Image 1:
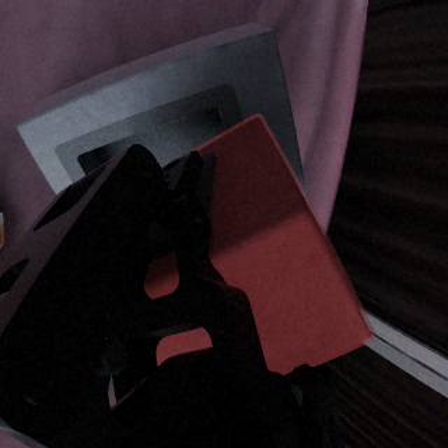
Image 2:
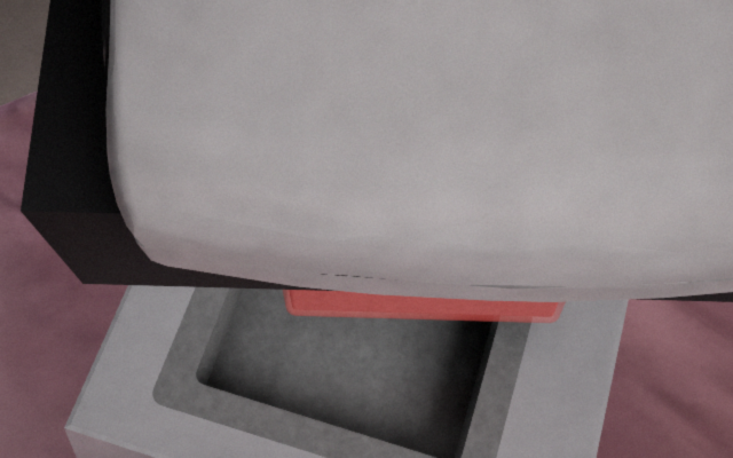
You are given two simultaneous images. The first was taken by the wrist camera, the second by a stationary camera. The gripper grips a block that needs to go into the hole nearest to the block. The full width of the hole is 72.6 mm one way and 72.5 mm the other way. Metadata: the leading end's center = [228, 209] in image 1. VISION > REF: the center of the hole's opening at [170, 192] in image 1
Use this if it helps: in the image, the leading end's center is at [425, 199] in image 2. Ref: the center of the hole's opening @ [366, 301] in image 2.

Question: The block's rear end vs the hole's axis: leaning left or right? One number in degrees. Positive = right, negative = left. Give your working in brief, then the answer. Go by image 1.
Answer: Leading end at [228, 209]
30 mm back along its center line: [233, 252]
If it were straight, that would be at [240, 255]
The difference has a component of 6.5 px left
At about 2.53 px/mm, that's 6.5 / 2.53 = 2.6 mm
Its rear end leans asin(2.6 / 30) = 5° that way, so its leading end points right
Answer: -5
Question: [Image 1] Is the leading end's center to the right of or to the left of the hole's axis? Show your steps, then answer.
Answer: Leading end at [228, 209], hole at [170, 192]
Gap along the axis ≈ 18.5 mm
Pushed straight in, it lands at [222, 188]
Its miss has a component of 51.6 px right
Scale that way ≈ 1.96 px/mm
Offset = 51.6 / 1.96 = 26.3 mm
Answer: Right
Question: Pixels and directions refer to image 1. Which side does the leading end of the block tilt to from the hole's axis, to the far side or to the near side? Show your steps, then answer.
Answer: If it were straight, the block would be seen about 39° from end-on
It's seen about 34° from end-on
Its rear end leans 39 - 34 = 5° to the near side, so its leading end points to the far side
Answer: Far side
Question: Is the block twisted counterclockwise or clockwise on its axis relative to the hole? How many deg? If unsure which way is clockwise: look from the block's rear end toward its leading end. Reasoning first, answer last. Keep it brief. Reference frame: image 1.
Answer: Across its leading end, its midline runs from [167, 241] to [295, 173]
Matched to the hole, that would run from [158, 228] to [300, 189]
So it's rolled about 14° counterclockwise
Answer: 14° counterclockwise
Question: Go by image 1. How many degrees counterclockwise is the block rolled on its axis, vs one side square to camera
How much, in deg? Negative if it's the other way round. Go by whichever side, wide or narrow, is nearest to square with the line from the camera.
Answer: 24
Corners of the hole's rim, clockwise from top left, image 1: [75, 156], [218, 105], [254, 221], [136, 257]
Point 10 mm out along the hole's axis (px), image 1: [171, 204]
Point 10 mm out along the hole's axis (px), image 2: [369, 286]
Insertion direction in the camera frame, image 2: [-0.09, 0.47, 0.88]
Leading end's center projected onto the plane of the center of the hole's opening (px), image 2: [416, 231]
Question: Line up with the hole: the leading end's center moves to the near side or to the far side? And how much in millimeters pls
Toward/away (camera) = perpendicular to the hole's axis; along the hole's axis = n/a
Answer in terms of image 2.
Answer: 25.0 mm to the near side
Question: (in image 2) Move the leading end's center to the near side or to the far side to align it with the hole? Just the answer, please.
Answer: Near side
